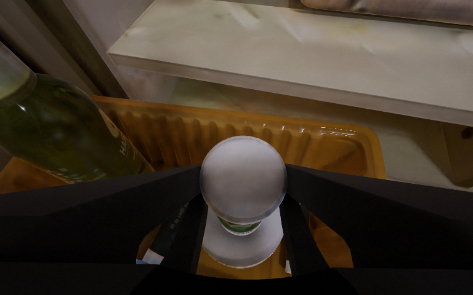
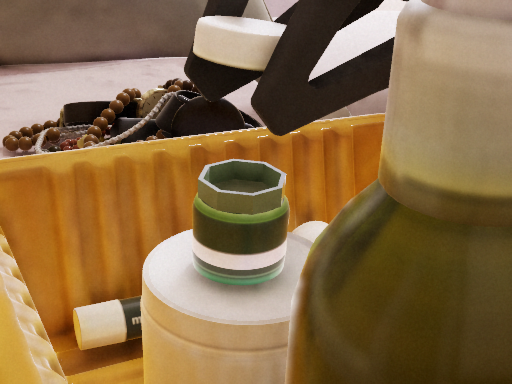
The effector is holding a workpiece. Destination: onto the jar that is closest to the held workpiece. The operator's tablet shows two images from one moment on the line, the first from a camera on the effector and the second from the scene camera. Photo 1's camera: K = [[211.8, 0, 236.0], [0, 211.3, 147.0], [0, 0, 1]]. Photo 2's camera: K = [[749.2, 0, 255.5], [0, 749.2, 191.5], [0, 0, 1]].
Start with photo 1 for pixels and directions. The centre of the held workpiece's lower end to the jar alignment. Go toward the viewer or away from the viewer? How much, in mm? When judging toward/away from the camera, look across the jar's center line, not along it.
2 mm away
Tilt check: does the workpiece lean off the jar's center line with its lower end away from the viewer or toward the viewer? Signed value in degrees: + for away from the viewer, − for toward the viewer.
7
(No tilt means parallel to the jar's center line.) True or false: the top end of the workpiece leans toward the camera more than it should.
True
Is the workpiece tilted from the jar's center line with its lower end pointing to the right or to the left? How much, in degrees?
0 degrees
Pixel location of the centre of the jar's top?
(240, 200)
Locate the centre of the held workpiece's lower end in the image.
(243, 181)
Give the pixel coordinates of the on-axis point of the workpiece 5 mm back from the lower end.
(243, 177)
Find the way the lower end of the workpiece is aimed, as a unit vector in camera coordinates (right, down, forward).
[0.03, 0.40, 0.92]
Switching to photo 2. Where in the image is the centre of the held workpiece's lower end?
(249, 59)
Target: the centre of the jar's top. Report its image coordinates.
(243, 175)
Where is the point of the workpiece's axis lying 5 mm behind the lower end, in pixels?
(251, 42)
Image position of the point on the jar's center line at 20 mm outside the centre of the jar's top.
(245, 111)
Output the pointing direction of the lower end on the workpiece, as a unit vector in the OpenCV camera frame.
[-0.13, 0.93, 0.36]
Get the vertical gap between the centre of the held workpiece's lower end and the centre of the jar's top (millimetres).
34
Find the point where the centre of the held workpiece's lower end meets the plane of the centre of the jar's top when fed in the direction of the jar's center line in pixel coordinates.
(245, 171)
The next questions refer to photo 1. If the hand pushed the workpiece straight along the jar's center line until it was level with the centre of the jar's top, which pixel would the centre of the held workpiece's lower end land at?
(243, 205)
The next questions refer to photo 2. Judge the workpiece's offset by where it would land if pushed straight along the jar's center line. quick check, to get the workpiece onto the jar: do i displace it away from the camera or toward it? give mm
toward the camera, 3 mm
